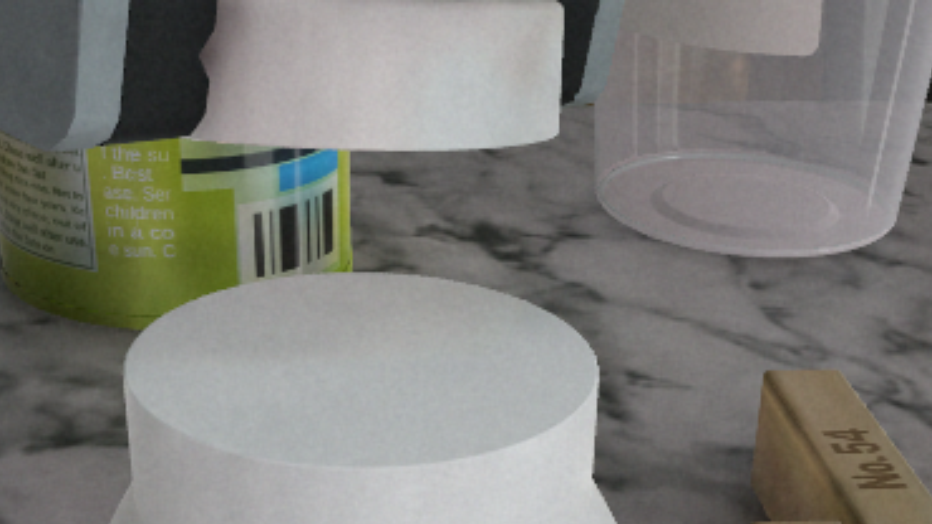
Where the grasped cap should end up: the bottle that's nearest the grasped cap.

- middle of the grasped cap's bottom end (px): (329, 121)
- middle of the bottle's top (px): (365, 358)
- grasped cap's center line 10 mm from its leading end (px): (329, 18)
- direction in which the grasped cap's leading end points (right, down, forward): [-0.05, 0.94, 0.34]
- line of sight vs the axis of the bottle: 66 degrees
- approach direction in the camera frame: [-0.06, 0.86, 0.51]
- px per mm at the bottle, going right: 11.6
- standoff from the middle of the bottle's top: 0.0102 m
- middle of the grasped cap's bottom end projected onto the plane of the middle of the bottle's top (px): (331, 216)
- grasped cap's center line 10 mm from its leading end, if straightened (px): (327, 21)
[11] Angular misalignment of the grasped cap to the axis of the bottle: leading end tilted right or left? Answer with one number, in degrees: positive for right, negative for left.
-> -1
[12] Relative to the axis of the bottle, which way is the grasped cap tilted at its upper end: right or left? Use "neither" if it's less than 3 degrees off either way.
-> neither
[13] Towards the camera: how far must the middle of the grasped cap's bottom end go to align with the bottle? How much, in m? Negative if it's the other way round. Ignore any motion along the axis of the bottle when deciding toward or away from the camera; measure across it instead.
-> +0.0360
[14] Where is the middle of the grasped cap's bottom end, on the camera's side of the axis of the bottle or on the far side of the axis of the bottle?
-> far side
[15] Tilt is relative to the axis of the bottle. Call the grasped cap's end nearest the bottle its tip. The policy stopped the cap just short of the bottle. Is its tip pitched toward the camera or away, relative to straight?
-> Its tip is pitched toward the camera.
